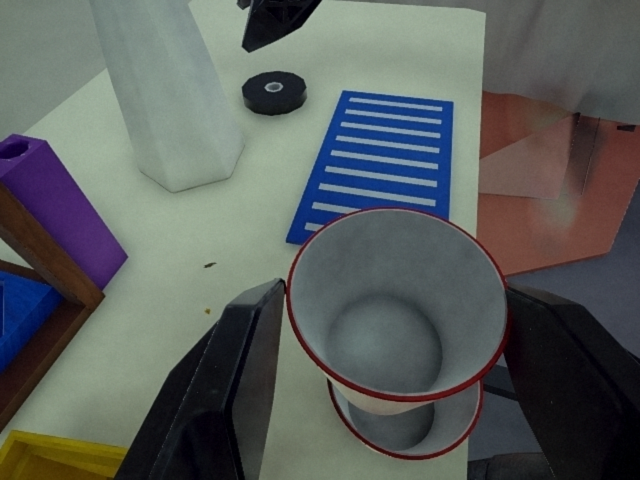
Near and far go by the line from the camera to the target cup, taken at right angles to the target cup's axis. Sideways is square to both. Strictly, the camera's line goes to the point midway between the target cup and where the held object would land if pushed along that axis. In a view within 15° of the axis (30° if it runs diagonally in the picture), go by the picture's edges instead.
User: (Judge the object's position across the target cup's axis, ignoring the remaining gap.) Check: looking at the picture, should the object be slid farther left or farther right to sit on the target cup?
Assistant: Farther right
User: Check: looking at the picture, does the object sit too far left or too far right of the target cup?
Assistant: Too far left
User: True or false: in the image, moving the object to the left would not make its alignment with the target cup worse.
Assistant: False
